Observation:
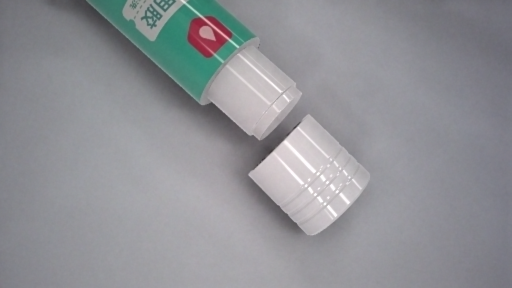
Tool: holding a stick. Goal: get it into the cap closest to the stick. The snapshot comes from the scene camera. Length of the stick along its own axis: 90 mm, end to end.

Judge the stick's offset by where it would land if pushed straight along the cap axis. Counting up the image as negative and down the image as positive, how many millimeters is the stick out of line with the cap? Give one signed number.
-6.1 mm
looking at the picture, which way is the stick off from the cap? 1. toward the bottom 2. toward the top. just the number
2
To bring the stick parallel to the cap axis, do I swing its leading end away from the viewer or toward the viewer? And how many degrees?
Away, 6 degrees
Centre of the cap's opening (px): (278, 144)
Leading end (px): (281, 117)
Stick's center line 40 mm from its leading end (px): (177, 25)
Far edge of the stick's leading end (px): (283, 119)
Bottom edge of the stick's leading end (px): (260, 140)
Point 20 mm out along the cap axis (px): (229, 96)
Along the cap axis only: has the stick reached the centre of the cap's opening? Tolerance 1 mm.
No
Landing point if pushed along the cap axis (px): (293, 129)
